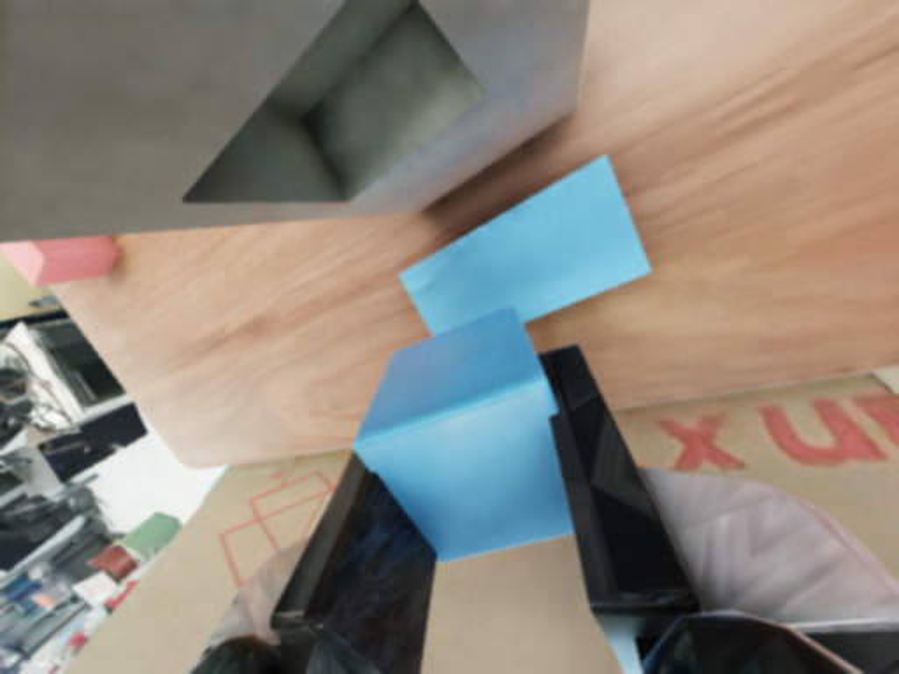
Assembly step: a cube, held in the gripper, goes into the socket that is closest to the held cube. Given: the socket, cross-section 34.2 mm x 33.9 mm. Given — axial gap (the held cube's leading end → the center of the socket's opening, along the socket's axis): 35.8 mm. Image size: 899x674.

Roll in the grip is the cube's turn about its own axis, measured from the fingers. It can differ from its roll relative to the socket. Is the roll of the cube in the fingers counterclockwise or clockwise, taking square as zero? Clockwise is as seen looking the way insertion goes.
clockwise
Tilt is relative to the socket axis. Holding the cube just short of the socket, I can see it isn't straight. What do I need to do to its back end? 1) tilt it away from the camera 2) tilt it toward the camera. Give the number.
2
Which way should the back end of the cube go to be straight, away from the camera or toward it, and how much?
Toward the camera, 10 degrees.
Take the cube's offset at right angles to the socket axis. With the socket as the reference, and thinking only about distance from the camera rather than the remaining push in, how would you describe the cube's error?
Further from the camera than the target
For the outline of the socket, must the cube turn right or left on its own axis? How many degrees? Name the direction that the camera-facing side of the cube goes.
left, 14°
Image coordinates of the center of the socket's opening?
(357, 140)
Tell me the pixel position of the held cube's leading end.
(446, 361)
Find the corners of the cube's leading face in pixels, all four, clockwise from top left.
(391, 351), (513, 302), (548, 379), (347, 447)
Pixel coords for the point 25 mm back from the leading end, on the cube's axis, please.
(497, 460)
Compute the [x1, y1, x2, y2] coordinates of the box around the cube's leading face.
[347, 302, 548, 447]
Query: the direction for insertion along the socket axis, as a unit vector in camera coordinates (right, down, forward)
[-0.46, -0.86, -0.20]
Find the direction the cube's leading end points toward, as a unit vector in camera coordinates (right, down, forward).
[-0.41, -0.83, -0.37]
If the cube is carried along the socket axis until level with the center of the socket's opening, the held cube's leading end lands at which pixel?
(336, 159)
